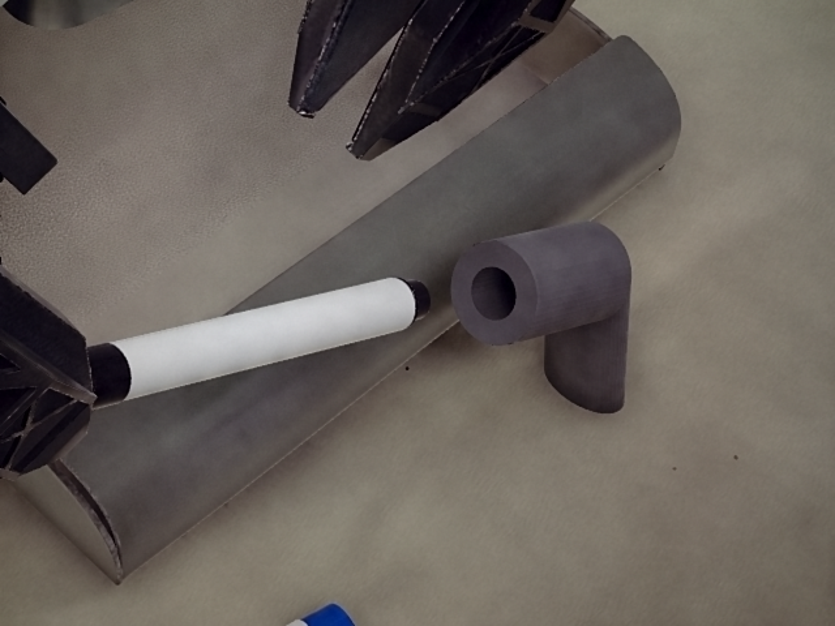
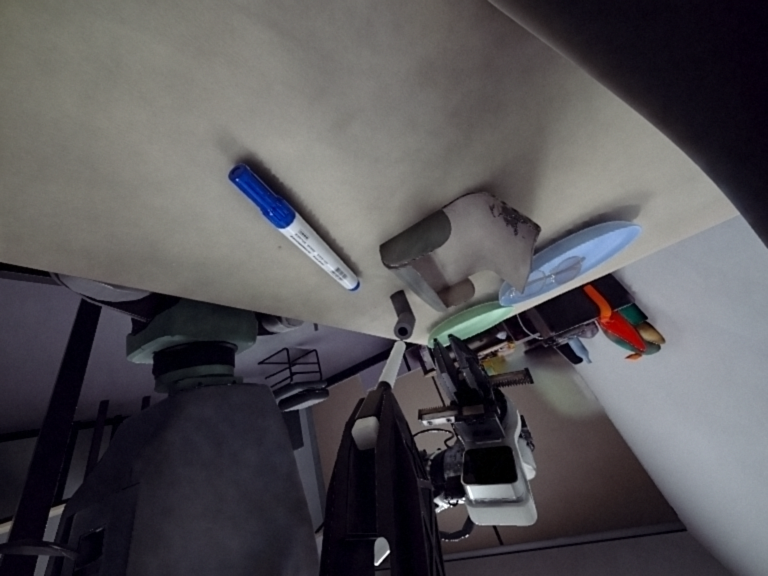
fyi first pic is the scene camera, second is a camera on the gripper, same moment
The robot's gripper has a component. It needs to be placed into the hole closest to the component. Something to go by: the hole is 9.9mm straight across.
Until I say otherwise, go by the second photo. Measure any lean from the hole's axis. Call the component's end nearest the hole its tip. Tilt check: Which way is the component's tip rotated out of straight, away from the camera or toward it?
The tip is rotated 5.5° away from the camera.
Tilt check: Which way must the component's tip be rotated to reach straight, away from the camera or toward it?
The tip must be rotated 5.5° toward the camera.
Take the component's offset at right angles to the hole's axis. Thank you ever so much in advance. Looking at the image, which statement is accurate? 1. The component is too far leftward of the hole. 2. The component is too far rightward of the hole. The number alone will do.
2
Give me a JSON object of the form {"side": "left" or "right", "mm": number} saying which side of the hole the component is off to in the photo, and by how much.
{"side": "right", "mm": 2.2}
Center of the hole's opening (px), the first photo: (493, 293)
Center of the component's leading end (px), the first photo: (416, 299)
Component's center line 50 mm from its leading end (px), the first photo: (210, 348)
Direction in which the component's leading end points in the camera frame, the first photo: [0.66, -0.16, 0.73]
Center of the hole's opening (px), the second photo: (402, 331)
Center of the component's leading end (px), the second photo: (401, 343)
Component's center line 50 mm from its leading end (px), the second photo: (390, 370)
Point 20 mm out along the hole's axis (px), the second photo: (399, 340)
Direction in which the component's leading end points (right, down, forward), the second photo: [0.21, -0.14, 0.97]
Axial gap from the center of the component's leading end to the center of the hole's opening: 23.4 mm
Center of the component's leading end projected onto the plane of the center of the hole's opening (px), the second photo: (404, 332)
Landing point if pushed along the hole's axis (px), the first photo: (492, 281)
